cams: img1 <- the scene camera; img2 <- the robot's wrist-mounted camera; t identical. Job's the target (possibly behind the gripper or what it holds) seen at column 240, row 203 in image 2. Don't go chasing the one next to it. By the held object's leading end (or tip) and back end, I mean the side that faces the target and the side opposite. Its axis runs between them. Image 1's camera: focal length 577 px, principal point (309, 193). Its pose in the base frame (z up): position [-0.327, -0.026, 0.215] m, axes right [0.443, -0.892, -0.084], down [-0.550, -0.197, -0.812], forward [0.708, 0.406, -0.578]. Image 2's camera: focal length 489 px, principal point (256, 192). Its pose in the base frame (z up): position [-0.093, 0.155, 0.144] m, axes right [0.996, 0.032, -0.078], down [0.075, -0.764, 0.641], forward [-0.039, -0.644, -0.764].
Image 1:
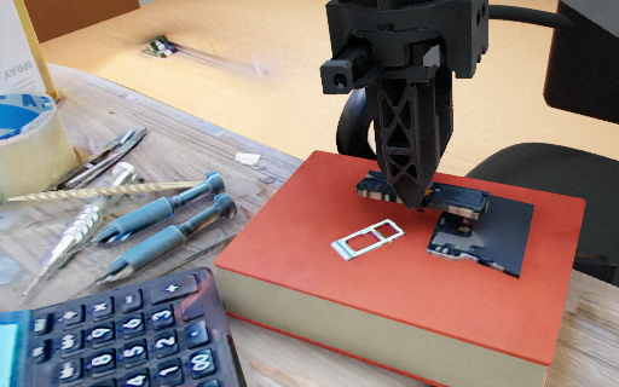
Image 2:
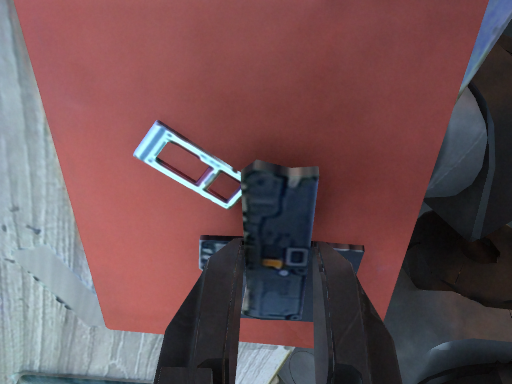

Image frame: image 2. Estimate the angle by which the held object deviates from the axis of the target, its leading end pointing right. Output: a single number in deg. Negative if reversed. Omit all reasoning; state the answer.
-1
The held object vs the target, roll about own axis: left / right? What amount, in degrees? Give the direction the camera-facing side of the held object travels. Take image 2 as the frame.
Left, 1°
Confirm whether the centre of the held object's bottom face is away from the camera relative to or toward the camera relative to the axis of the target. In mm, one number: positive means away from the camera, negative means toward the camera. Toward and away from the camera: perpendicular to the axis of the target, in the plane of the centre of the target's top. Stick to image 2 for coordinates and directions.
3.9
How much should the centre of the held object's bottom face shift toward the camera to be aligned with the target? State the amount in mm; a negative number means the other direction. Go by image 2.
3.9
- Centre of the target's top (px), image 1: (404, 229)
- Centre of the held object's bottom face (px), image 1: (420, 196)
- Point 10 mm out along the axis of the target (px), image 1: (404, 214)
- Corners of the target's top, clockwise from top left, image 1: (313, 147), (587, 198), (556, 366), (211, 263)
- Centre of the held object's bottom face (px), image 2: (275, 247)
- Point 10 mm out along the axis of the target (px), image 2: (236, 224)
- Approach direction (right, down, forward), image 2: [0.08, -0.64, 0.76]
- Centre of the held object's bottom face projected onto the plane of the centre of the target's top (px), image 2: (277, 216)
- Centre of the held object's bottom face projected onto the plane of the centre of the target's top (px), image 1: (420, 217)
